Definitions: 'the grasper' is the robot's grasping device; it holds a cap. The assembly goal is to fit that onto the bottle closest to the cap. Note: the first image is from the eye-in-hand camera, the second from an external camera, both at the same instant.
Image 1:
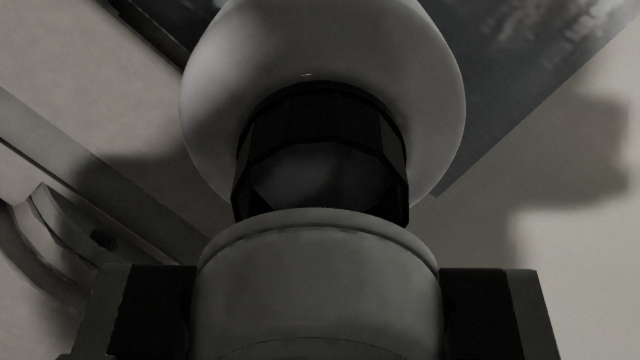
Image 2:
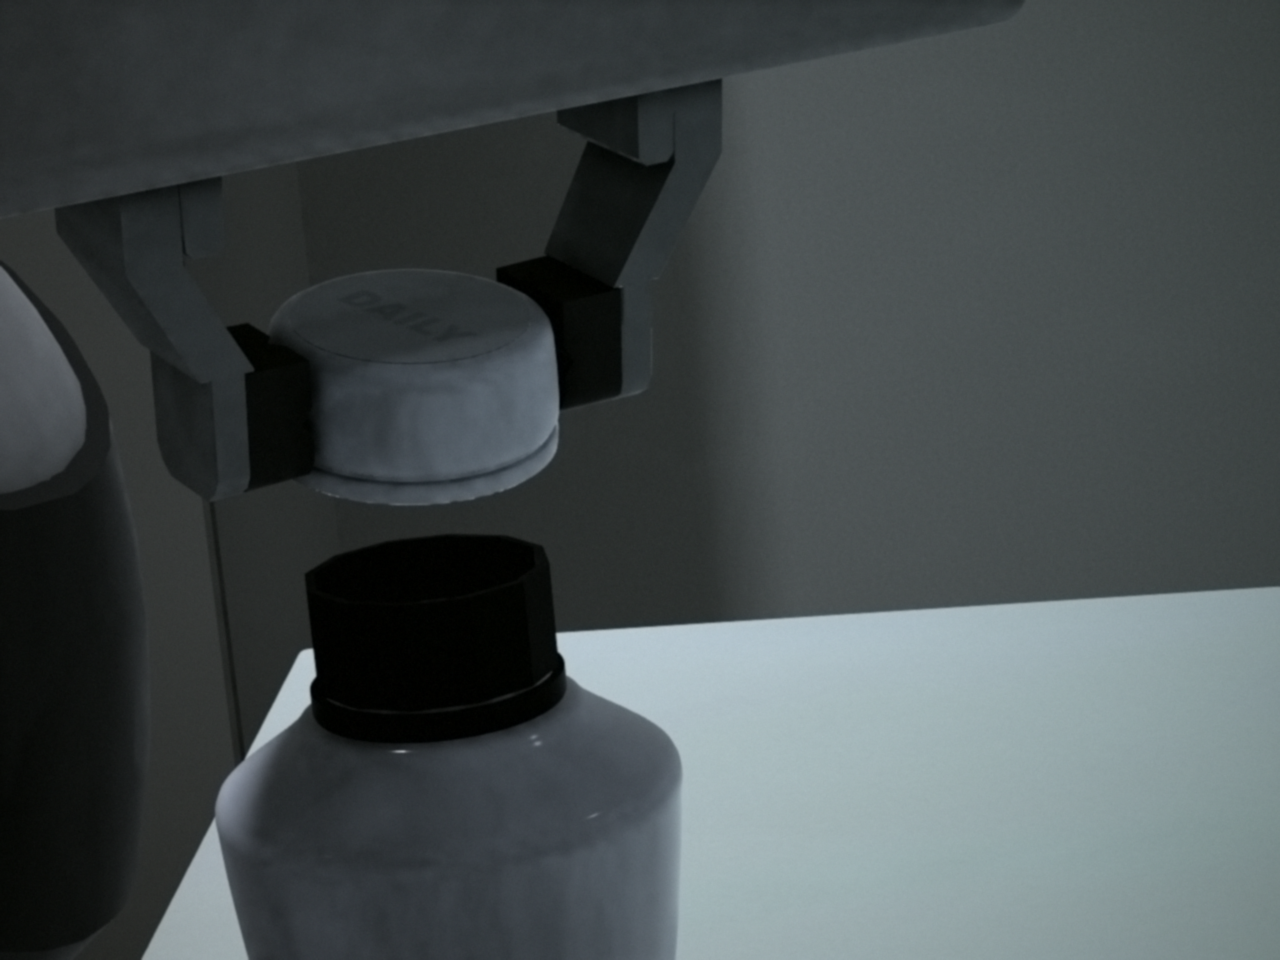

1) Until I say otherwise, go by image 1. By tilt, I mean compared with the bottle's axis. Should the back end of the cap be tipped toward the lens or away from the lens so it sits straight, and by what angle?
Toward the lens, 13°
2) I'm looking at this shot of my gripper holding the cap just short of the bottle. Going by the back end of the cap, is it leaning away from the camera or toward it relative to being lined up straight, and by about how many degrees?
Away from the camera, 13°
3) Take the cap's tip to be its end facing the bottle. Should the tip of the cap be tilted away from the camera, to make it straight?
Yes
